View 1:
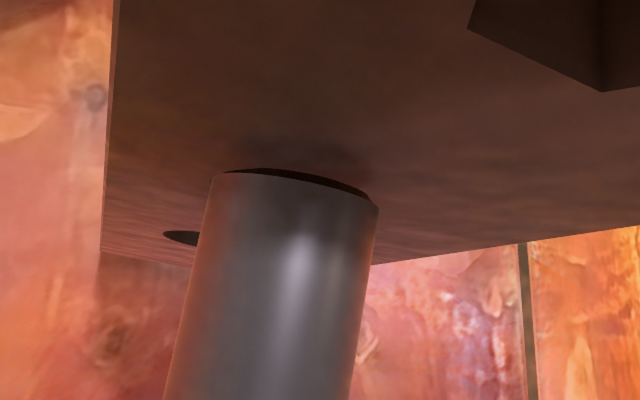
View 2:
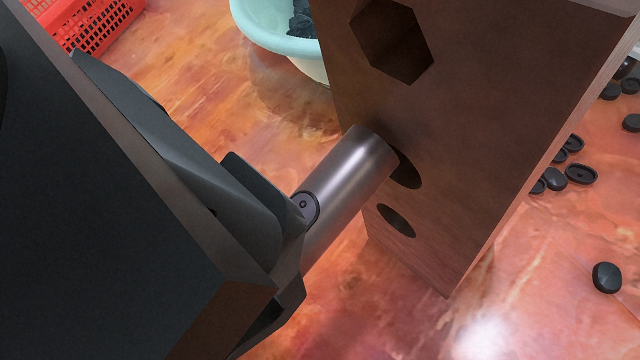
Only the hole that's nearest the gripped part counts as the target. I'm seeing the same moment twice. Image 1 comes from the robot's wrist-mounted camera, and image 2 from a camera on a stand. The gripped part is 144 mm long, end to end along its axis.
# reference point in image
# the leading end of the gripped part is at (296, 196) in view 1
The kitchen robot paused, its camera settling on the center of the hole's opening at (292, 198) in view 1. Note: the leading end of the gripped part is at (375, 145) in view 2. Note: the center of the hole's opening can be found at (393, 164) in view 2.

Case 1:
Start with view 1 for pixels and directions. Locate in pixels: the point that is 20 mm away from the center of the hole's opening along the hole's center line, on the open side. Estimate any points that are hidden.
(273, 319)

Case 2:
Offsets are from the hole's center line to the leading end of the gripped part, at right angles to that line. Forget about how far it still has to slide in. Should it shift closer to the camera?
No

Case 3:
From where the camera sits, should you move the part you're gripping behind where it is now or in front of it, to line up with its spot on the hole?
Behind

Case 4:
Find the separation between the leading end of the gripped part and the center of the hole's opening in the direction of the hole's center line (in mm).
4

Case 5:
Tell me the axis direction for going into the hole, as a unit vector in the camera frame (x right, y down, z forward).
[0.13, -0.95, 0.28]

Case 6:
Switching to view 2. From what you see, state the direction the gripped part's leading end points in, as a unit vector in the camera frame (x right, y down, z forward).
[0.65, -0.75, 0.12]

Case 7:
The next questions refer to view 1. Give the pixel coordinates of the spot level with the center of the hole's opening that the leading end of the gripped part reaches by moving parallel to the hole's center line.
(300, 168)

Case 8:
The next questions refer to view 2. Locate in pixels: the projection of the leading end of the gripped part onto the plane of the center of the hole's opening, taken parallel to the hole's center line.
(382, 137)

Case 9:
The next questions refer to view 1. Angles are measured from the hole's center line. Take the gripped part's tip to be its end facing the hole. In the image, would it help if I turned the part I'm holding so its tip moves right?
No

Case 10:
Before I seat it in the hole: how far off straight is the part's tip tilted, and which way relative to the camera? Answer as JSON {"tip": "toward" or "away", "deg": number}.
{"tip": "toward", "deg": 6}

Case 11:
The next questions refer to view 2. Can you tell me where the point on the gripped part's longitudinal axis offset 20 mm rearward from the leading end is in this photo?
(340, 185)

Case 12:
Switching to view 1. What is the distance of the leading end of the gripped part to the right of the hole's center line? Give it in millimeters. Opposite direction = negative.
0

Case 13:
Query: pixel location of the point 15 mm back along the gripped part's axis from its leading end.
(274, 309)

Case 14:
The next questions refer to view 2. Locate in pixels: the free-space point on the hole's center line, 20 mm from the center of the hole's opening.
(360, 199)

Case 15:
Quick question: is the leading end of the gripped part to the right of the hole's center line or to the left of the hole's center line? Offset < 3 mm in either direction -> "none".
left

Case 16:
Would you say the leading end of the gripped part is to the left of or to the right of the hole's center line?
left
